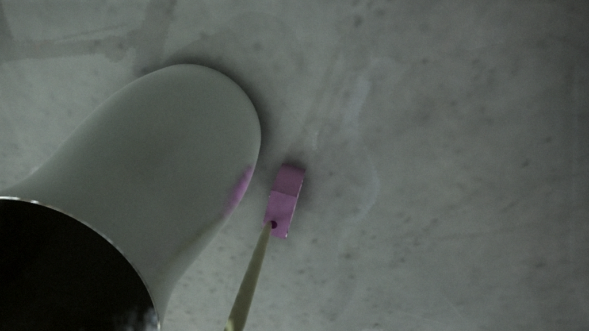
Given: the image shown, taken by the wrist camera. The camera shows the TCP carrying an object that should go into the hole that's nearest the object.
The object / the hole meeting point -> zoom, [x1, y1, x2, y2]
[230, 190, 330, 290]
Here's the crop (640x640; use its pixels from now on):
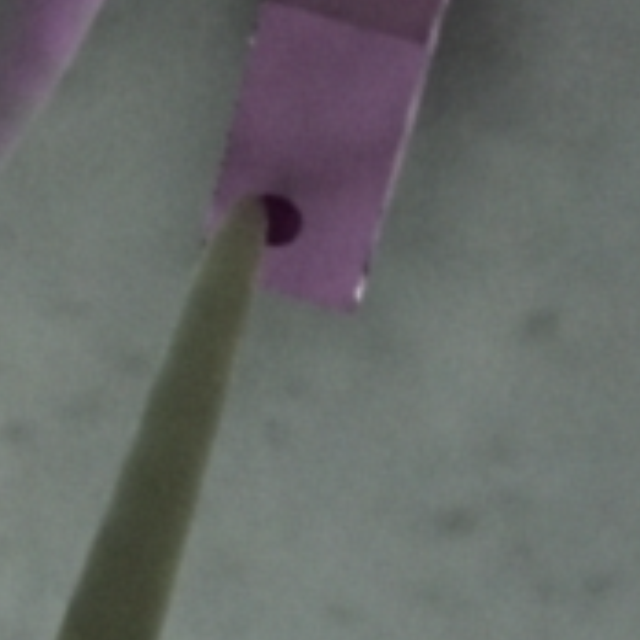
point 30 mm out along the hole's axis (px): (199, 419)

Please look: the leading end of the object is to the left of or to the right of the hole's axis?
left

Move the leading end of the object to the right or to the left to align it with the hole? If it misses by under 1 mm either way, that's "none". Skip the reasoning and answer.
right

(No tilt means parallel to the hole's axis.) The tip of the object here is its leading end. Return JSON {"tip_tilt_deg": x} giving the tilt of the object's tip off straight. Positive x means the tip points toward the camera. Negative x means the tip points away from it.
{"tip_tilt_deg": -16.6}

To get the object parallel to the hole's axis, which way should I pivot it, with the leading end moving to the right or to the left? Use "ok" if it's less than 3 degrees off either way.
ok
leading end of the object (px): (250, 203)

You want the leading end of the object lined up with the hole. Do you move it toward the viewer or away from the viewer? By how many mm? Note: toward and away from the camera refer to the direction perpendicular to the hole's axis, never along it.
2 mm away
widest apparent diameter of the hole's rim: 61 px
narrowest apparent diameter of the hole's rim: 50 px
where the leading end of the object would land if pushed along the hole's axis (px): (255, 192)
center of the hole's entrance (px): (272, 220)
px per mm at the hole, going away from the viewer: 9.5
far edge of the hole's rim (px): (263, 244)
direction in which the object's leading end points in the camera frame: [0.05, -0.18, 0.98]
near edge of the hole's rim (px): (281, 196)
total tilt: 16.6 degrees
